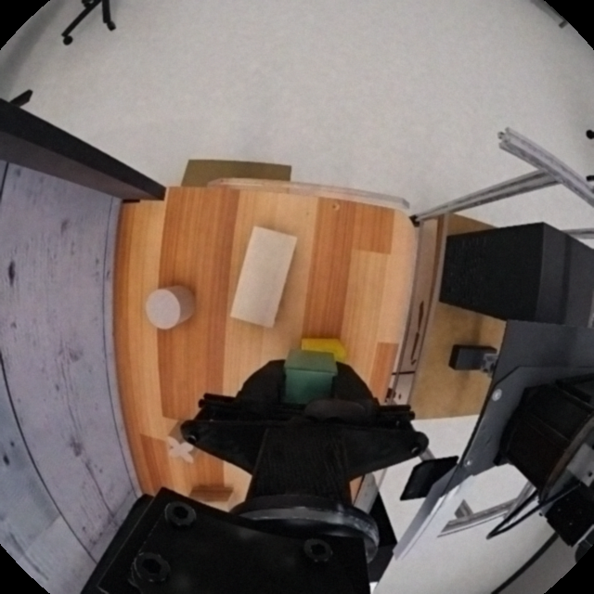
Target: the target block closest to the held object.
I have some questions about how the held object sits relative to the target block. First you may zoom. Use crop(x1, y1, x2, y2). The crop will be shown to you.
crop(240, 260, 390, 410)
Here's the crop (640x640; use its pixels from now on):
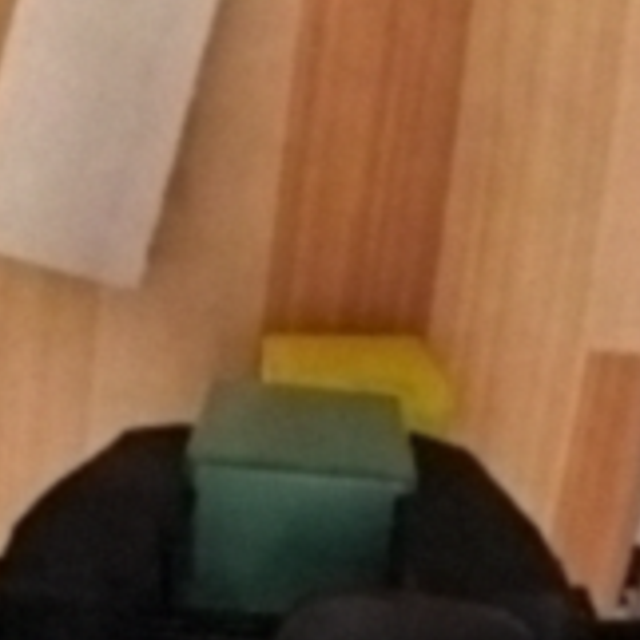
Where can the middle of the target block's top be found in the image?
(357, 472)
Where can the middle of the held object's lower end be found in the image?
(295, 471)
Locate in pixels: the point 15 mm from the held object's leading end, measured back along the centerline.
(292, 515)
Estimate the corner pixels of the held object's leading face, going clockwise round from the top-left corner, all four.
(207, 372), (403, 391), (378, 562), (192, 544)
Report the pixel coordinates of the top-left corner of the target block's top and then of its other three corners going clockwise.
(268, 386), (454, 387), (440, 550), (262, 551)
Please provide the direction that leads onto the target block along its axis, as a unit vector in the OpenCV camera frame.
[-0.01, -0.12, 0.99]
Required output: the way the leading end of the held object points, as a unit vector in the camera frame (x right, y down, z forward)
[0.07, -0.14, 0.99]
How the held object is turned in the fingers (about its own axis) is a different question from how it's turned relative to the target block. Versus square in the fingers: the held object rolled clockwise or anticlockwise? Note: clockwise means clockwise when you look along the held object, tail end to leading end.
clockwise
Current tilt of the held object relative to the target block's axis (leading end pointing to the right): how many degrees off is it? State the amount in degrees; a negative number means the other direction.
5
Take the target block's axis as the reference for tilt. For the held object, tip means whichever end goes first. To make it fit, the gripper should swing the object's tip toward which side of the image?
Left
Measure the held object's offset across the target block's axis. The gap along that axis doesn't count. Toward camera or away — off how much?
6.8 mm toward the camera.
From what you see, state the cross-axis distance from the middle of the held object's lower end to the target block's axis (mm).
11.3
